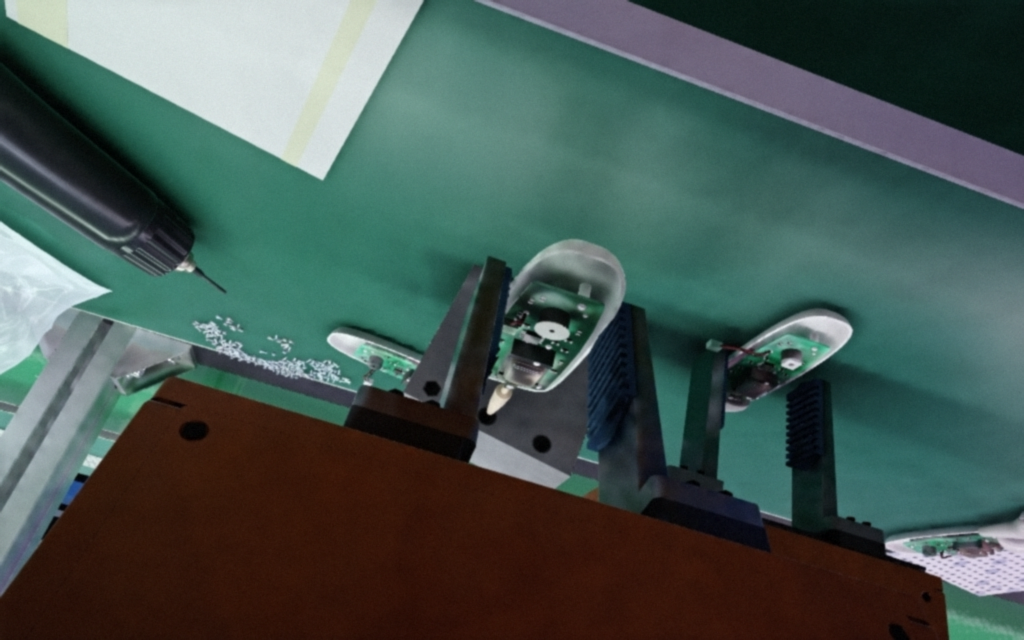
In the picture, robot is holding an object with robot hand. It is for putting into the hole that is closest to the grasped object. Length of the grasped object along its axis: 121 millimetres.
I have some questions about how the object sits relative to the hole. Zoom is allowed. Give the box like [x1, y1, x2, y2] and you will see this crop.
[440, 350, 540, 450]
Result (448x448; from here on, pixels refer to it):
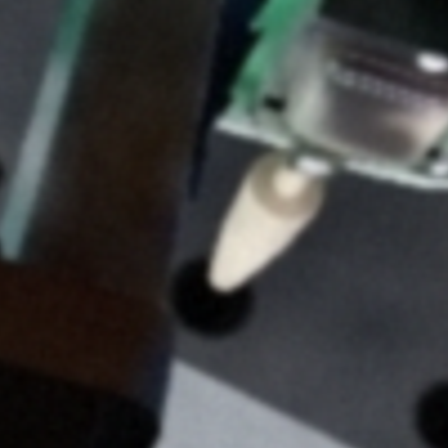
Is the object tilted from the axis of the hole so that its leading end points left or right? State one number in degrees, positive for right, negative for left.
0
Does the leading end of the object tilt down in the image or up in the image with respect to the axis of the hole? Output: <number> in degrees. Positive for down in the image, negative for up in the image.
0
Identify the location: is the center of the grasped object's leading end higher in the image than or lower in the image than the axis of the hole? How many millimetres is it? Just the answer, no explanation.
Lower, 2 mm
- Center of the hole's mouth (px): (210, 297)
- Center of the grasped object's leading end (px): (223, 277)
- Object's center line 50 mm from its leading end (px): (365, 70)
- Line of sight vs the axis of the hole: 23°
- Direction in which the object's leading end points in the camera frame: [-0.25, 0.45, 0.86]
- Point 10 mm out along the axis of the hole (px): (233, 262)
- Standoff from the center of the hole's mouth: 10 mm
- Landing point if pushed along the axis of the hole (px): (200, 312)
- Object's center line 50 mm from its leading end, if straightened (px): (363, 68)
